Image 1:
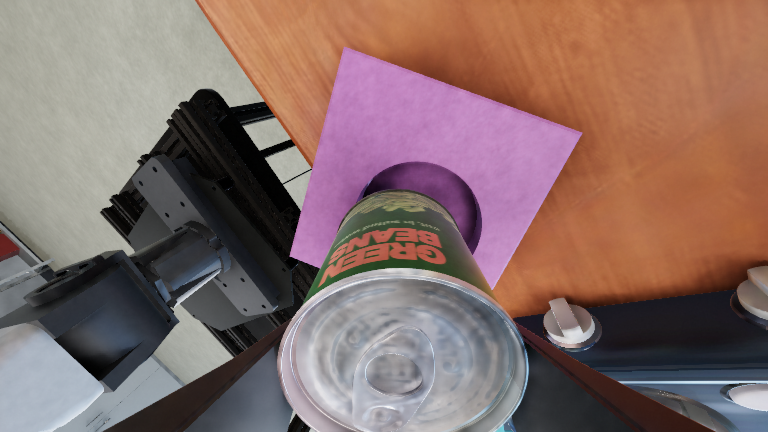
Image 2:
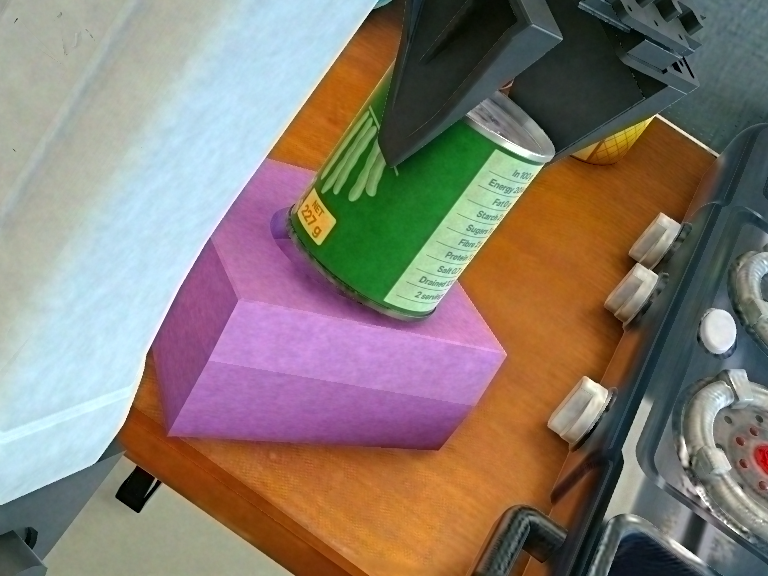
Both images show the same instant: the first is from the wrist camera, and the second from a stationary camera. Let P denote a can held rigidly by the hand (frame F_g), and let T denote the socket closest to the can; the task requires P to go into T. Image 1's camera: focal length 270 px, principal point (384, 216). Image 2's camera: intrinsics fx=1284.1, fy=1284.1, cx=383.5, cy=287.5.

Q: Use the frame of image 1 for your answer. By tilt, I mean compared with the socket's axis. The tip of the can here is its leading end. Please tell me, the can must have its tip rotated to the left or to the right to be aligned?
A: To the right.
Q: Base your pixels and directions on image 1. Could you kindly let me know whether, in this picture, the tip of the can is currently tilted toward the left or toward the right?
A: The tip is tilted toward the left.
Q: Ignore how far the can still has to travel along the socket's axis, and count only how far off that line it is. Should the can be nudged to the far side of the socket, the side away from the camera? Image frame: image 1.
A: No
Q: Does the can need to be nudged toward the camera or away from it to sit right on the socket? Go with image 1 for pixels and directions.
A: Toward it
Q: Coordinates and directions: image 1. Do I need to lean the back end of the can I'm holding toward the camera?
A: Yes.
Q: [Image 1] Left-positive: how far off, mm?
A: 6.8 mm
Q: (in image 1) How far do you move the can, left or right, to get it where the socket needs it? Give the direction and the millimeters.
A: 6.8 mm right
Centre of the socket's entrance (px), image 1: (415, 226)
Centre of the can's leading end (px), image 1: (397, 248)
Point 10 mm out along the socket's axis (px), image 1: (414, 232)
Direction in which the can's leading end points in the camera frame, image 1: [0.04, -0.35, 0.94]
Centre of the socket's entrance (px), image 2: (351, 257)
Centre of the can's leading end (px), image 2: (359, 263)
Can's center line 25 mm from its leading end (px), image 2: (396, 213)
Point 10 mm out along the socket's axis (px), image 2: (362, 237)
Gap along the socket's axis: 5.8 mm
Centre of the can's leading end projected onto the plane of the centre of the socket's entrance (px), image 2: (353, 275)
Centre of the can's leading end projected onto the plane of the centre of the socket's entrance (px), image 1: (398, 244)
